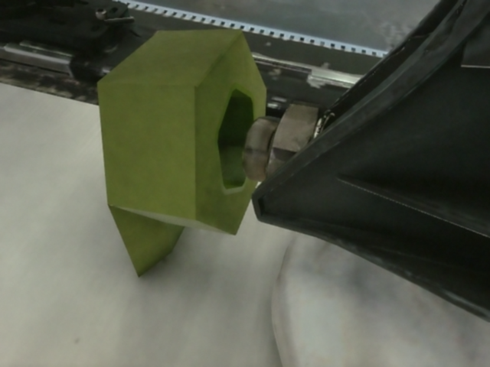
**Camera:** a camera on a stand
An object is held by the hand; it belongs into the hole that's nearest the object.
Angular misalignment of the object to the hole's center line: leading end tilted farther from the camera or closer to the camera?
farther
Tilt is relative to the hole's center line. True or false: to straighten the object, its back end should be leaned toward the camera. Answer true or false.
false
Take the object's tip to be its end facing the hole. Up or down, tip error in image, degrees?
Up 7°
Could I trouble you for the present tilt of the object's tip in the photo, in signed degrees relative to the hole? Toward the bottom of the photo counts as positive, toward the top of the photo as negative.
-7°
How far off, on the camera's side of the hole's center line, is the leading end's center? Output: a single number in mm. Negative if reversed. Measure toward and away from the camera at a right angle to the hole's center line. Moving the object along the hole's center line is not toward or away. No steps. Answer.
4.0
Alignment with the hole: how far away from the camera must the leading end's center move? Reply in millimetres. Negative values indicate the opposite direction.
4.0
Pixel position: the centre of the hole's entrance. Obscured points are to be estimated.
(239, 141)
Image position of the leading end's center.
(255, 146)
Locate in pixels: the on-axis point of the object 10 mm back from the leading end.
(277, 151)
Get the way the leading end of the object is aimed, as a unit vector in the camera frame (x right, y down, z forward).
[-0.89, -0.25, 0.39]
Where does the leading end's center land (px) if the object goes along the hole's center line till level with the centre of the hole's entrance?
(235, 144)
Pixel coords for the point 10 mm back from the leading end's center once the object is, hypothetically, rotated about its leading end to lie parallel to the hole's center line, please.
(278, 148)
